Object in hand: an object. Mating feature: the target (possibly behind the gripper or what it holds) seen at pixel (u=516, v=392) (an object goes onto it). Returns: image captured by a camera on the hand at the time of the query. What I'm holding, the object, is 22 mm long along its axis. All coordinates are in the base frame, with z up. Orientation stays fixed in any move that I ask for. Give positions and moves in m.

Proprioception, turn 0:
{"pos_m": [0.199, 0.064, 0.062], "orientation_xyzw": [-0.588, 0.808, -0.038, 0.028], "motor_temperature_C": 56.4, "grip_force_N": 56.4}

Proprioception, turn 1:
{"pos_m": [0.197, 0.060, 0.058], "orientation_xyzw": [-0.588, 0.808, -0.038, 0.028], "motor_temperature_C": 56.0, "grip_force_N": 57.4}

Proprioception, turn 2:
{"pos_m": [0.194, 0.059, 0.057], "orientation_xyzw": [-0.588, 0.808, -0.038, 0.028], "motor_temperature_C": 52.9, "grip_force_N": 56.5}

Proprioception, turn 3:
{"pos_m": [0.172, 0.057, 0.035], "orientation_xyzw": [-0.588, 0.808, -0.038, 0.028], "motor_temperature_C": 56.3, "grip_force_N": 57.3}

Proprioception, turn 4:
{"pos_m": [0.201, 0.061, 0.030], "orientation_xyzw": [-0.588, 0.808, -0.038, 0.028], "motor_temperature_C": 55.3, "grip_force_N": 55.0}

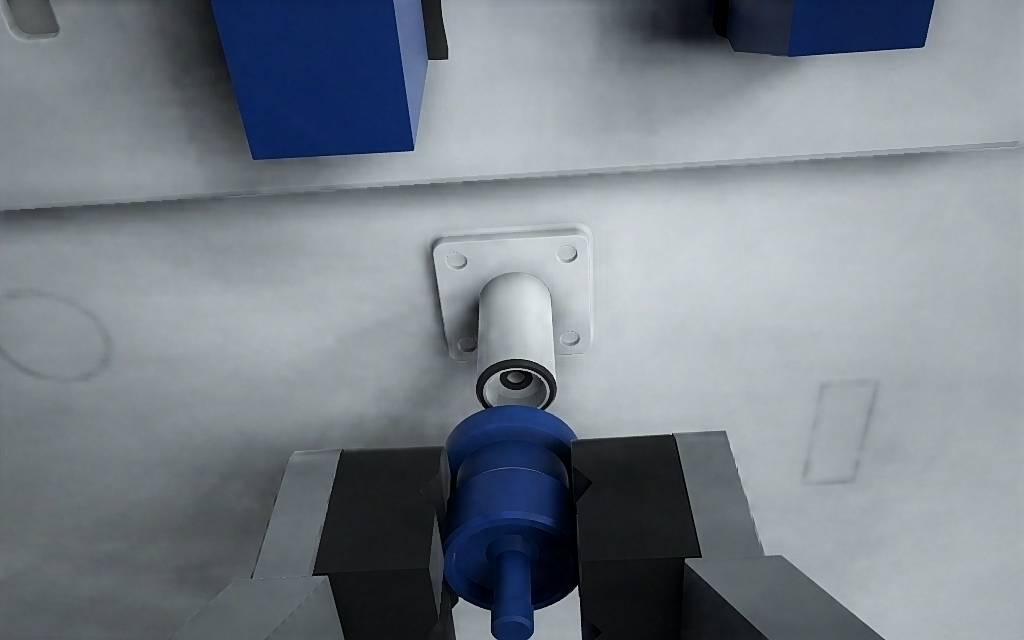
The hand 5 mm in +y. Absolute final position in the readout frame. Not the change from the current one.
[0.201, 0.066, 0.030]
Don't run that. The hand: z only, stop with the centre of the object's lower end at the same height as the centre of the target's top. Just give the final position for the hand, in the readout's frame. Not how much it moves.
[0.201, 0.061, 0.027]
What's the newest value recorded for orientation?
[-0.588, 0.808, -0.038, 0.028]
